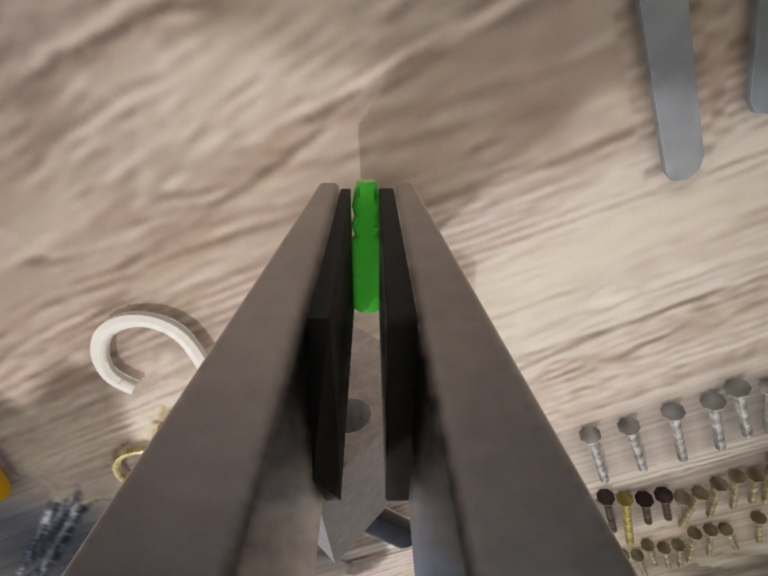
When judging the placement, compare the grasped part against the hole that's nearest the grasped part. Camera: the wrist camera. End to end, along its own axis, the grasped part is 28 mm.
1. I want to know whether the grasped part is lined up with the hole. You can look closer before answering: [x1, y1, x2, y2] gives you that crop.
[230, 226, 580, 576]
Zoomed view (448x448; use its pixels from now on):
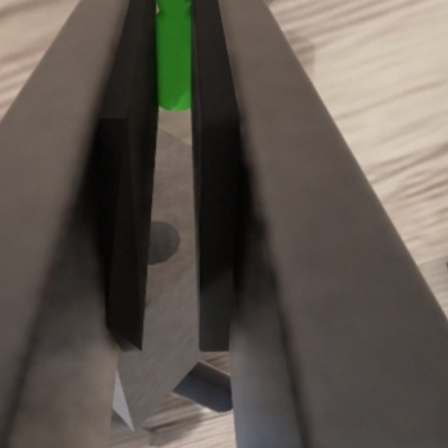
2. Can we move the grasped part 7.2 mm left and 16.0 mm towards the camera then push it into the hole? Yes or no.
No. Tilt the grasped part's tail end 5 degrees left and 8 degrees towards the camera, pivoting on its leading end. Then make that move, and guide it straight in.
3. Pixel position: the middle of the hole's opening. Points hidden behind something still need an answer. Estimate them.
(153, 241)
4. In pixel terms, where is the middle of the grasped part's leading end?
(176, 102)
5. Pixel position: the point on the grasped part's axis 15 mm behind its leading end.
(175, 21)
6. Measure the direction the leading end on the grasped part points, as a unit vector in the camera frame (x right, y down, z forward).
[0.00, 0.91, 0.41]
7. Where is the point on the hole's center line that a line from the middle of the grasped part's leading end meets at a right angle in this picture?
(140, 169)
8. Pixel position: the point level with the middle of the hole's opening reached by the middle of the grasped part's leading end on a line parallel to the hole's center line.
(184, 171)
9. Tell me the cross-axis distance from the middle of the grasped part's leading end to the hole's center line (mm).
17.5 mm
